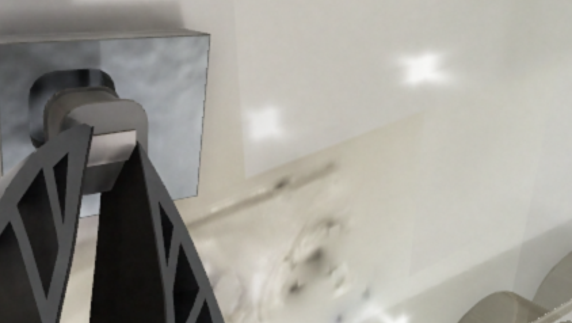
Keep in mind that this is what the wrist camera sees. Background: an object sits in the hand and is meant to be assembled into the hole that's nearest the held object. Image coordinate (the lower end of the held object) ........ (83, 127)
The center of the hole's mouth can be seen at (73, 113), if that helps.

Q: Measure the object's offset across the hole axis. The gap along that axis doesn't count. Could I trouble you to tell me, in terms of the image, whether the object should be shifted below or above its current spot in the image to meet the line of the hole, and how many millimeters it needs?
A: Above, 1.4 mm

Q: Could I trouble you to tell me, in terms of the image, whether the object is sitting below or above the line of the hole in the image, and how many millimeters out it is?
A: Below, 1.4 mm

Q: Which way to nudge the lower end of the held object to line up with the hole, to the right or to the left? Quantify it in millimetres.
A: 0.7 mm left

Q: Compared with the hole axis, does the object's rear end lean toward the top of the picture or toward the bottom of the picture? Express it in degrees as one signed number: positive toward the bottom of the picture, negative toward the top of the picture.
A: -4

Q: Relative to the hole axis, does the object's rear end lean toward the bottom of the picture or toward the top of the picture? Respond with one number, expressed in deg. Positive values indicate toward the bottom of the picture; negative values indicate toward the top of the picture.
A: -4

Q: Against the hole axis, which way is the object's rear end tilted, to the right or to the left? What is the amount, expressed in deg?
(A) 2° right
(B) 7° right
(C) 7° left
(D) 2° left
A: A

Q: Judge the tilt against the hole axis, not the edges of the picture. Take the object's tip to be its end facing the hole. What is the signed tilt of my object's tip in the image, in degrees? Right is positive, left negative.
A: -2°
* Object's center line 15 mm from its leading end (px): (99, 141)
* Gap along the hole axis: 10.4 mm
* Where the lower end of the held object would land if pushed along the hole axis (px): (75, 116)
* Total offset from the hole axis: 1.6 mm
